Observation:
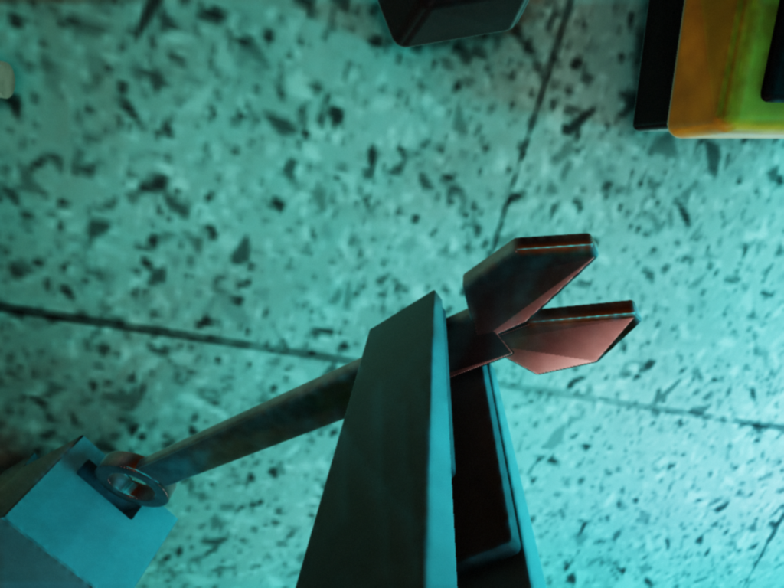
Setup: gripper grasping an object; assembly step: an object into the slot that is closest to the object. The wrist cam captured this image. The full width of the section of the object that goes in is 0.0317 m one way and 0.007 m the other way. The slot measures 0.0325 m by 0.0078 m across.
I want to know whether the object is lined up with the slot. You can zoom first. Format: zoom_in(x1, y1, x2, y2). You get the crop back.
zoom_in(50, 238, 400, 588)
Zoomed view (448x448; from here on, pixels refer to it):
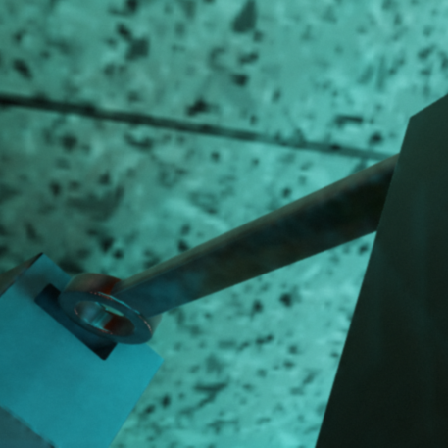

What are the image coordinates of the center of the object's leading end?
[88, 319]

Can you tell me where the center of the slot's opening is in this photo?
[77, 322]

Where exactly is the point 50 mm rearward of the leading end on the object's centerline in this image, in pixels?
[167, 286]

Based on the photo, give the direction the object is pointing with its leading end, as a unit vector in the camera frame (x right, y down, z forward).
[-0.76, 0.40, 0.51]

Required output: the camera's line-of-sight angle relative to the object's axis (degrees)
25 deg

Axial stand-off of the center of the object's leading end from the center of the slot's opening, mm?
6.6 mm

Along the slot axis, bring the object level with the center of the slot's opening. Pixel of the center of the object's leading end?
[77, 323]

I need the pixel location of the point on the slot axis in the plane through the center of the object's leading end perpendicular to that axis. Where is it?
[88, 317]

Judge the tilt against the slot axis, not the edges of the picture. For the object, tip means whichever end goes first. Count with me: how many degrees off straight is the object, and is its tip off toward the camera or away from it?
5 degrees, away from the camera.

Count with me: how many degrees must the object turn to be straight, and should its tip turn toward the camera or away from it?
5 degrees, toward the camera.

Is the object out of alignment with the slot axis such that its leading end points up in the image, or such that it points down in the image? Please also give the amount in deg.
0 deg

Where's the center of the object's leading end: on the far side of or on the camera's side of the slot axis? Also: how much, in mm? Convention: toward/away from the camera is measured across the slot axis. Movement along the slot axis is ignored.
camera's side, 0.2 mm

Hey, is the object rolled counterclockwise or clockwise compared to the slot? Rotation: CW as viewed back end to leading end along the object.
counterclockwise

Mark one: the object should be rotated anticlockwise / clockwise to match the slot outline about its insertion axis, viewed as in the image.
clockwise
